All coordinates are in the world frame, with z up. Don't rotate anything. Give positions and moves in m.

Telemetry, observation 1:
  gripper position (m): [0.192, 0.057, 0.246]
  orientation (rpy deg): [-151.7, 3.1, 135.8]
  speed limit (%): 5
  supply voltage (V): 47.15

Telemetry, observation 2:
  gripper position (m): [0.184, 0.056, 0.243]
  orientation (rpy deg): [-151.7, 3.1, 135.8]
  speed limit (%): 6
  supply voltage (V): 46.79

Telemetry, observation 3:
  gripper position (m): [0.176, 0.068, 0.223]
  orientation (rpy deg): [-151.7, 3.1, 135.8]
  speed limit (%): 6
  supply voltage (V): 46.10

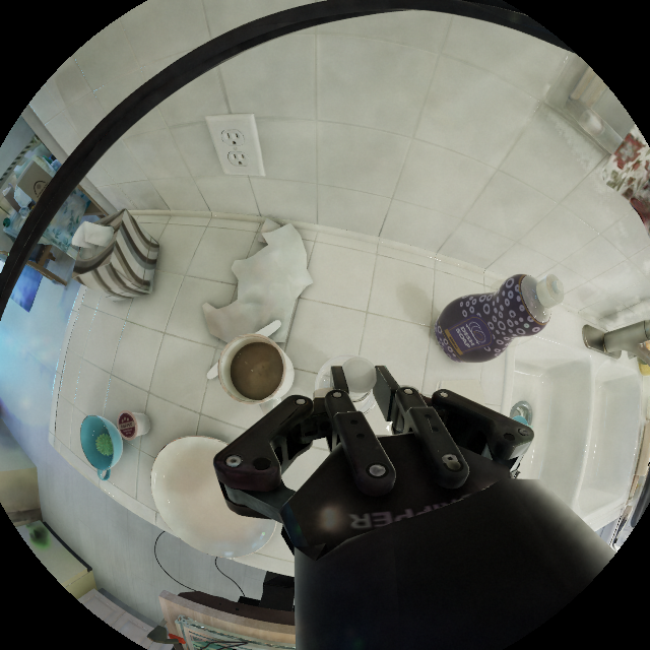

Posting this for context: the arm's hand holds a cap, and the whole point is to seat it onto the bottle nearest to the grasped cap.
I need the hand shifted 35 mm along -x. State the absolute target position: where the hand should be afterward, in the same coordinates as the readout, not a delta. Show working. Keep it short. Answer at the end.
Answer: Now at [0.176, 0.068, 0.223]
Move by [-0.035, 0.000, 0.000]
x: 0.176 - 0.035 = 0.141
y: 0.068 + 0.000 = 0.068
z: 0.223 + 0.000 = 0.223
So: [0.141, 0.068, 0.223]
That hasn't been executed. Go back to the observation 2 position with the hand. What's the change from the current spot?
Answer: [0.008, -0.012, 0.020]
